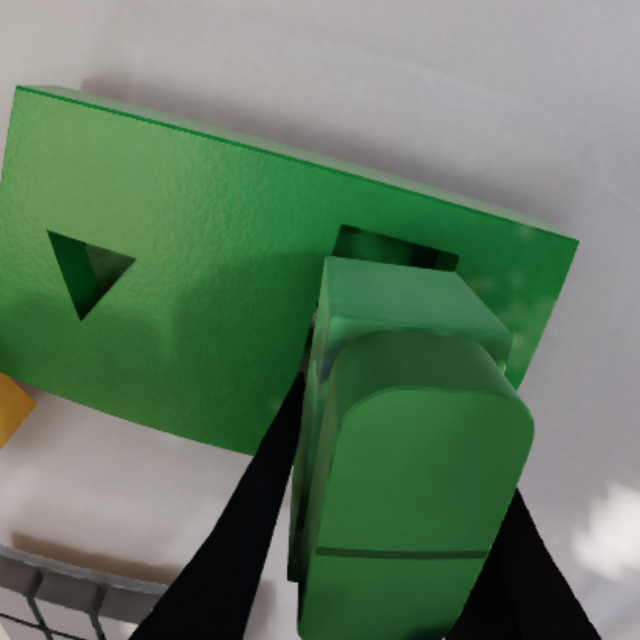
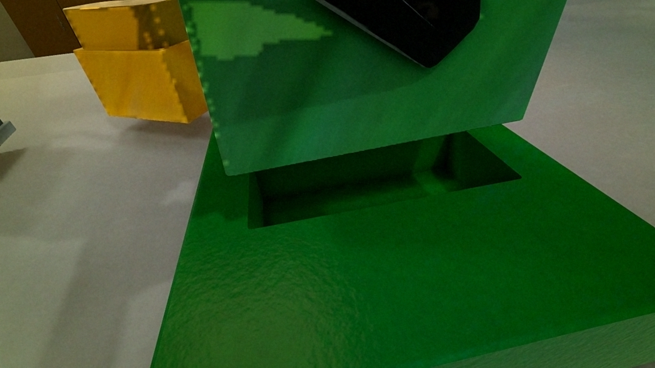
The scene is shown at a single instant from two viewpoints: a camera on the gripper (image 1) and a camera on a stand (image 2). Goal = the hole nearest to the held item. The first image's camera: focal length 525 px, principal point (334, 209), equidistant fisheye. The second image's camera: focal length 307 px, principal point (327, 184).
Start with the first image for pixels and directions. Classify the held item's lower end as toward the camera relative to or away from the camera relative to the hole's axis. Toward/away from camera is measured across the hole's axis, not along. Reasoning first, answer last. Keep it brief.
The first image: leading end at (369, 384), hole at (365, 349)
The second image: leading end at (361, 114), hole at (370, 164)
Let g be the gap along the axis, d the offset away from the first image's camera, and s the offset to the right in the first image
s ≈ -0.4 mm
In the first image it looks 8.9 mm out along the axis: 0.47 g + 0.88 d = 8.9
In the second image it looks 11.4 mm out along the axis: 0.83 g - 0.38 d - 0.41 s = 11.4
Solving: g = 14.6 mm, d = 2.3 mm
Answer: away
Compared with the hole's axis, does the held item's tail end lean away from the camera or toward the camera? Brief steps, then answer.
Leading end at (369, 384)
50 mm back along its center line: (398, 525)
If it were straight, that would be at (395, 536)
The difference has a component of 9.7 px toward the camera
At about 3.87 px/mm, that's 9.7 / 3.87 = 2.5 mm
Its tail end leans asin(2.5 / 50) = 3° that way, so its leading end points away from the camera
Answer: toward
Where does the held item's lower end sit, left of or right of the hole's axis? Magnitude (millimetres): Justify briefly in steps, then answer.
Leading end at (369, 384), hole at (365, 349)
Gap along the axis ≈ 14.5 mm
Pushed straight in, it lands at (365, 356)
Its miss has a component of 1.6 px left
Scale that way ≈ 3.74 px/mm
Offset = 1.6 / 3.74 = 0.4 mm
Answer: 0.4 mm left
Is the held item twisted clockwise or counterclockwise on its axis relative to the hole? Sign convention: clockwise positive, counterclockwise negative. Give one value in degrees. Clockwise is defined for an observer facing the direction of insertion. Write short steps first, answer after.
Across its leading end, its midline runs from (306, 377) to (430, 390)
Matched to the hole, that would run from (308, 370) to (428, 396)
So it's rolled about 7° counterclockwise
Answer: -7
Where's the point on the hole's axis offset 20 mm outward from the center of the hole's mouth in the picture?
(372, 388)
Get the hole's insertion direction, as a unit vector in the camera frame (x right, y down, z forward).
[-0.03, -0.21, 0.98]
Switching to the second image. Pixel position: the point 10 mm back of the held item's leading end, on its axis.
(363, 70)
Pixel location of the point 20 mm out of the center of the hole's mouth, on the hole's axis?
(370, 89)
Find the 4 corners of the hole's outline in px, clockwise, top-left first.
(250, 153), (453, 120), (523, 178), (247, 230)
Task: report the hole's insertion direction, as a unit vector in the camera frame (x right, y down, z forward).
[0.08, 0.79, 0.60]
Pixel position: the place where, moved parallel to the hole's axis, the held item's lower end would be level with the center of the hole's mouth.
(362, 167)
